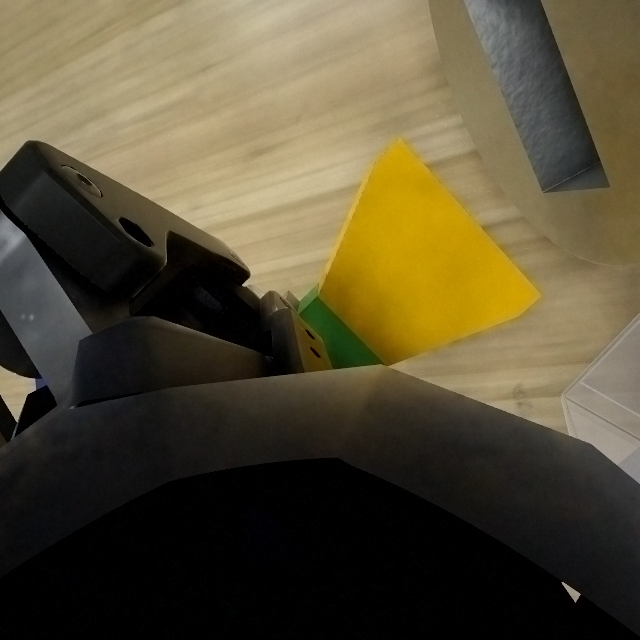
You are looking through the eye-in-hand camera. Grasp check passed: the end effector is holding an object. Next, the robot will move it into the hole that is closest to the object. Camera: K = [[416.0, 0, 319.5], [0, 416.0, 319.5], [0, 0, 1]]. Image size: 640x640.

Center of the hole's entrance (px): [525, 73]
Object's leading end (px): [457, 220]
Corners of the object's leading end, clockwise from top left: [399, 136], [543, 295], [499, 282], [383, 155]
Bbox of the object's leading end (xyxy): [383, 136, 543, 295]
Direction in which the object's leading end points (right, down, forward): [0.71, -0.69, -0.16]
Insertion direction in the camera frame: [0.87, -0.46, -0.16]
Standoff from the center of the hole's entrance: 24.6 mm
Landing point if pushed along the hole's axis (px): [527, 181]
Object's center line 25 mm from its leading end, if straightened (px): [389, 256]
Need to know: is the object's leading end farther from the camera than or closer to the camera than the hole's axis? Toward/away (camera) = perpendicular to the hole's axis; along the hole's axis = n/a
Farther
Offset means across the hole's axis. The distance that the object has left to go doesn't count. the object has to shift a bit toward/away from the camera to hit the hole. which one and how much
toward, 24.8 mm
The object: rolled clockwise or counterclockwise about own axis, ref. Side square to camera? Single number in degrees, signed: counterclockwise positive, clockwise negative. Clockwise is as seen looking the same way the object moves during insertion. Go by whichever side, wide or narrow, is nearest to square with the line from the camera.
-12
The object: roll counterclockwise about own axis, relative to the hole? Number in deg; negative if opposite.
+1
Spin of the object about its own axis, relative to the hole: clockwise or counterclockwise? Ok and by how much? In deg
1° counterclockwise
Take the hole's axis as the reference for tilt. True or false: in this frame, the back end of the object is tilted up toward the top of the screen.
False
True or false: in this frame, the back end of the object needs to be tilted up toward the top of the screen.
True
